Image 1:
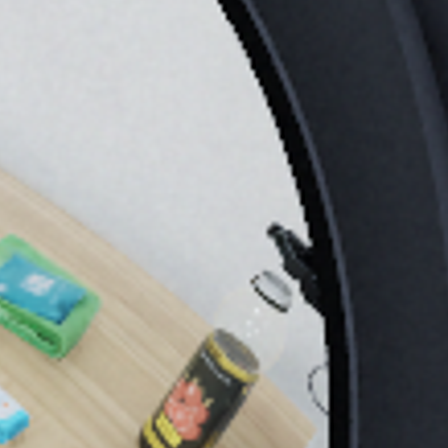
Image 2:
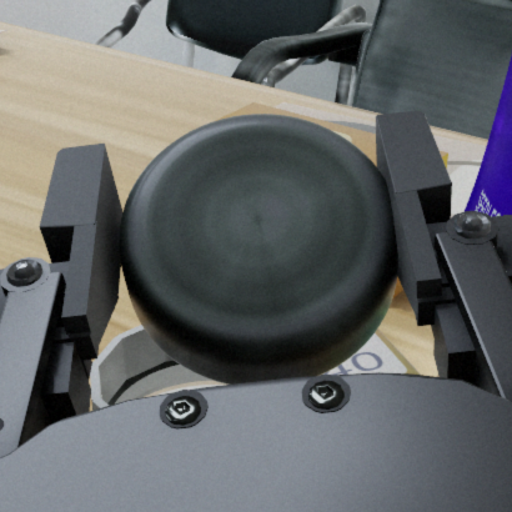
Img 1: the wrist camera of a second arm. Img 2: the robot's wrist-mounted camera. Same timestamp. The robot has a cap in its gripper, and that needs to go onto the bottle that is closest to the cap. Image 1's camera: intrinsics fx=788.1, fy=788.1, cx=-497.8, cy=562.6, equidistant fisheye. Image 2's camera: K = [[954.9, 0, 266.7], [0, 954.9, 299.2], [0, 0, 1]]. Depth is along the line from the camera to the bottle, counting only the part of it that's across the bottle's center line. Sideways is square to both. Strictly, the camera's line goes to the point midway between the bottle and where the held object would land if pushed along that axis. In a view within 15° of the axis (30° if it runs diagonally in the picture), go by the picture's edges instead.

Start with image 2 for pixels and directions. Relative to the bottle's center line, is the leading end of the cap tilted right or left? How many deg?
3 degrees right
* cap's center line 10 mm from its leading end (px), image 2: (259,229)
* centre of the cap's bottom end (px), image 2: (261,262)
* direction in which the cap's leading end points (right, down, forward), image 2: [0.03, 0.44, 0.90]
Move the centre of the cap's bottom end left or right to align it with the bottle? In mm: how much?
10.4 mm left
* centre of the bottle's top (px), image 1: (277,282)
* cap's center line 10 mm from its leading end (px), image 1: (291,253)
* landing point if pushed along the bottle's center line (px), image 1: (272,275)
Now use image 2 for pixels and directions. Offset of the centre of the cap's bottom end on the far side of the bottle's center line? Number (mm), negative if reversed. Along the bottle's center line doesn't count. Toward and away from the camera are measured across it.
+1.7
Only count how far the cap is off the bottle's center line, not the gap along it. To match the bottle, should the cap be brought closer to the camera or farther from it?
Closer
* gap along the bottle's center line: 18.9 mm
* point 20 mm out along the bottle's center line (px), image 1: (287,264)
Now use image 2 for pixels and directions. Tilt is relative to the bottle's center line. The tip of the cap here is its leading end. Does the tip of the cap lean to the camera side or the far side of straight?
It leans to the far side, by 32°.
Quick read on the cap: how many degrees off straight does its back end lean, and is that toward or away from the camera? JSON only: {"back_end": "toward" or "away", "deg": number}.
{"back_end": "toward", "deg": 32}
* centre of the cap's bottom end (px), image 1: (282,258)
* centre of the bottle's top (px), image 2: (198,370)
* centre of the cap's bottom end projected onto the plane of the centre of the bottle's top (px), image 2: (262,363)
